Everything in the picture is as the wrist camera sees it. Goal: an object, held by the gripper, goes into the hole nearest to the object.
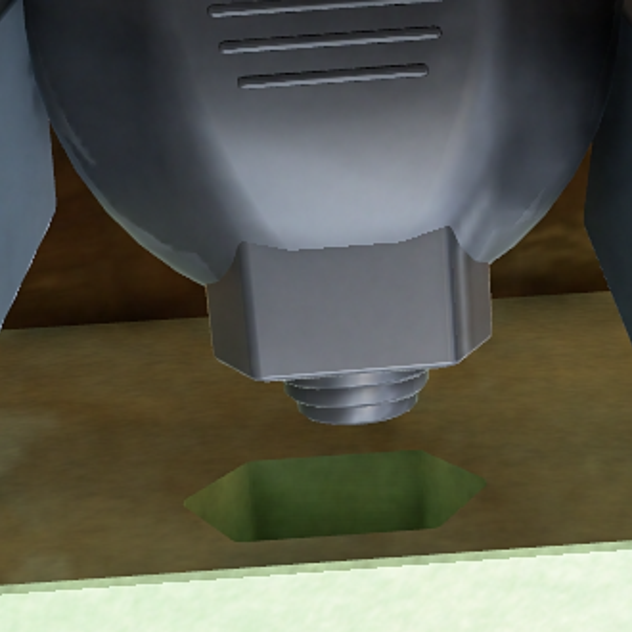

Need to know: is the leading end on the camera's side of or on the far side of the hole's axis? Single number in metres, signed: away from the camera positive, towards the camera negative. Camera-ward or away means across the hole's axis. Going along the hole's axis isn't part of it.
-0.0056
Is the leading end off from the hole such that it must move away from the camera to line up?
yes
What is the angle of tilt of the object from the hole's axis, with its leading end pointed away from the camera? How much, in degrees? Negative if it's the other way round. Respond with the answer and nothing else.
1
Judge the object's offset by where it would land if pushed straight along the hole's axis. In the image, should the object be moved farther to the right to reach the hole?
No
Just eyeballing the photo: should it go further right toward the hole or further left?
It should go further left.
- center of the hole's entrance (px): (335,492)
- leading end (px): (358,407)
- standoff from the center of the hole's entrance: 0.0092 m
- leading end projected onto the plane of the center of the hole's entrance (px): (364,513)
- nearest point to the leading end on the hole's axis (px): (328,390)
